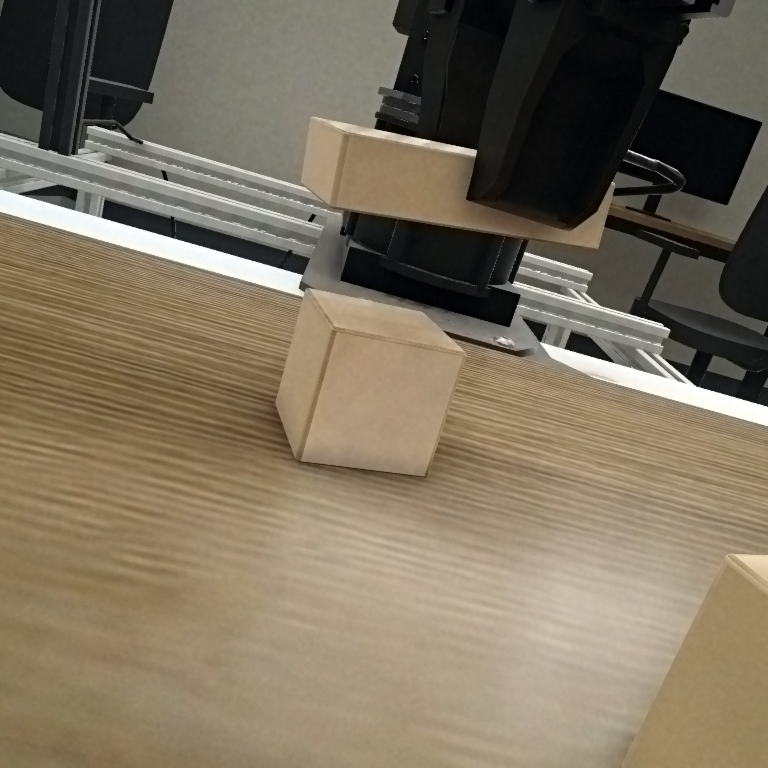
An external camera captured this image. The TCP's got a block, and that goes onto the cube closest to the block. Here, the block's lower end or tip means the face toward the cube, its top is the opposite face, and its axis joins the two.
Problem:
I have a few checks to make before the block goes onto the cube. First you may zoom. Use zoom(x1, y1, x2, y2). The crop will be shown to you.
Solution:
zoom(240, 150, 650, 560)
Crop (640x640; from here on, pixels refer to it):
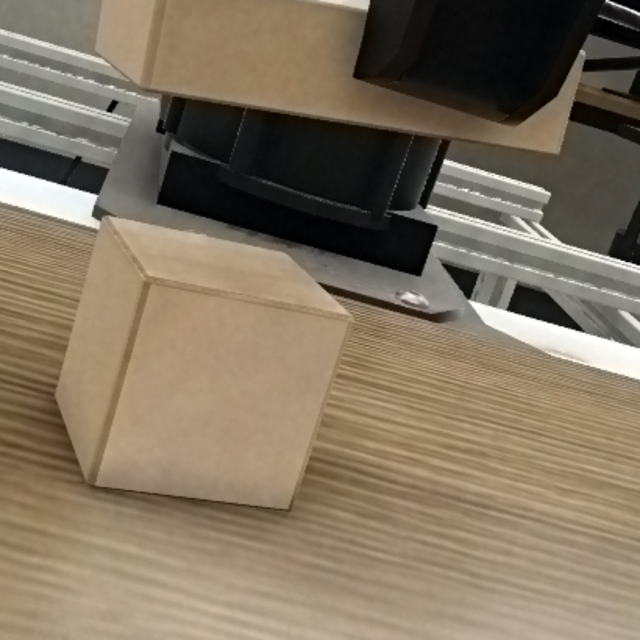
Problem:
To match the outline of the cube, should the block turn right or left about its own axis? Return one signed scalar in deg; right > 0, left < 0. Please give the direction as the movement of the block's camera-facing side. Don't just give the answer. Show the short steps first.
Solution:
Across its lower end, its midline runs from [115, 70] to [512, 135]
Matched to the cube, that would run from [114, 70] to [513, 136]
So it's rolled about 1° right
Answer: -1
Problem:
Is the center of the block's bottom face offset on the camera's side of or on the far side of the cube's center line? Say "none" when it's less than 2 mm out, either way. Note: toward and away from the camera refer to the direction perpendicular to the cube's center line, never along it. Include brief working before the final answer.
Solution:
Lower end at [326, 105], cube at [223, 262]
Gap along the axis ≈ 24.1 mm
Pushed straight on, it lands at [275, 267]
Its miss has a component of 10.5 px away from the camera
Scale that way ≈ 1.63 px/mm
Offset = 10.5 / 1.63 = 6.4 mm
Answer: Far side
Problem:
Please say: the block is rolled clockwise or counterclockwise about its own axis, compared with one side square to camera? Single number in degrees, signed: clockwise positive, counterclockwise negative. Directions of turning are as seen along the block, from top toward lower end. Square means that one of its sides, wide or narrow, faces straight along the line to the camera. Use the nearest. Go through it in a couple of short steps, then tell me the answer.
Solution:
Across its lower end, its midline runs from [115, 70] to [512, 135]
Square to the camera, that would run from [114, 58] to [541, 152]
So it's rolled about 24° counterclockwise
Answer: -24
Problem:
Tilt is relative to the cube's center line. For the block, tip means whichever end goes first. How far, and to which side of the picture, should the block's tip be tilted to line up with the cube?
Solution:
5° to the left
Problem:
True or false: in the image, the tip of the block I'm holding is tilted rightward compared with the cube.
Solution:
True
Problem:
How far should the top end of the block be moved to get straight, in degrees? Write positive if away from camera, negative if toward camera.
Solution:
+2°
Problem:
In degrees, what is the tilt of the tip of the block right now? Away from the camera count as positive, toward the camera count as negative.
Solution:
+2°
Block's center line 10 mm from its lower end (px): [343, 32]
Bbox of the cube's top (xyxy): [98, 211, 359, 319]
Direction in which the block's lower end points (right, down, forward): [-0.20, 0.92, 0.34]
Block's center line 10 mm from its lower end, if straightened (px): [348, 33]
